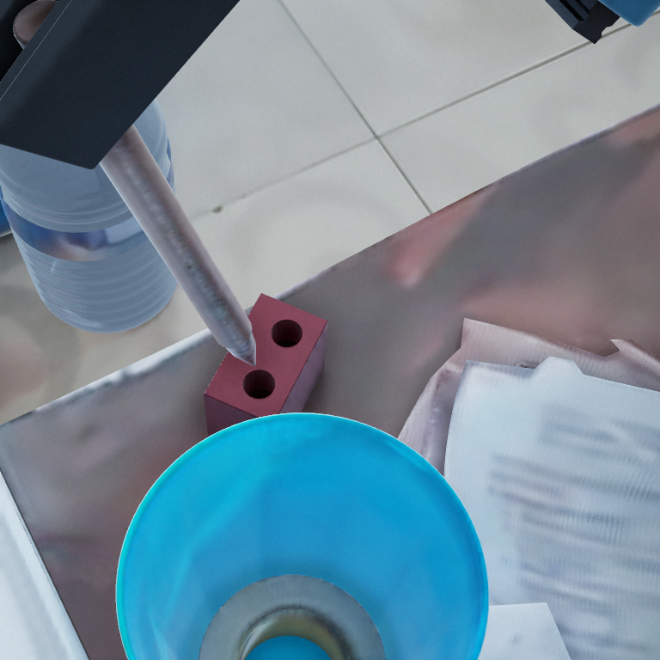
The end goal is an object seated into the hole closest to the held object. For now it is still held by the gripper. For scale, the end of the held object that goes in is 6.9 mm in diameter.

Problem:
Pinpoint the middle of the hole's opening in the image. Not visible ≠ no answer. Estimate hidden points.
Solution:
(259, 384)

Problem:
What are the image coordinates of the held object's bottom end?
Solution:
(254, 364)

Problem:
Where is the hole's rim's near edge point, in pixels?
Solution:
(259, 398)

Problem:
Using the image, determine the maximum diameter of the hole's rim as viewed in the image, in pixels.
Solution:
32

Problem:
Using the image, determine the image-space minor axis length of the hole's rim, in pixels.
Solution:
29

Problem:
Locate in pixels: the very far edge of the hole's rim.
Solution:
(258, 369)

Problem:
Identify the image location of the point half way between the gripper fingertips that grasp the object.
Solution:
(20, 111)

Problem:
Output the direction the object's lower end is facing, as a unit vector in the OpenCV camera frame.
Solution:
[0.21, 0.43, 0.88]

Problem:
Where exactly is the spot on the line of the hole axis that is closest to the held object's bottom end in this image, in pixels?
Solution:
(258, 369)

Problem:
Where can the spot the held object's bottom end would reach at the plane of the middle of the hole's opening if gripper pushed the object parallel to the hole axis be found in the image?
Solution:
(254, 379)

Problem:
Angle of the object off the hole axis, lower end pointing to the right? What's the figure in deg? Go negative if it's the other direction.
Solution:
14

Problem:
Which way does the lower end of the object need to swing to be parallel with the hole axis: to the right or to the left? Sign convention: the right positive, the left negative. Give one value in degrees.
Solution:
-14

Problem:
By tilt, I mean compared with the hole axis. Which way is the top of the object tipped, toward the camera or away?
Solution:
toward

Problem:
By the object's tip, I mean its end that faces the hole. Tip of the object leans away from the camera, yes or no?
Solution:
Yes

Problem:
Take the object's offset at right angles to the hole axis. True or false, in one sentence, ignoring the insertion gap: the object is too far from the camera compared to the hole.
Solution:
True, it is too far from the camera.

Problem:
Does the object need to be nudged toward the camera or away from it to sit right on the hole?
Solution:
Toward it
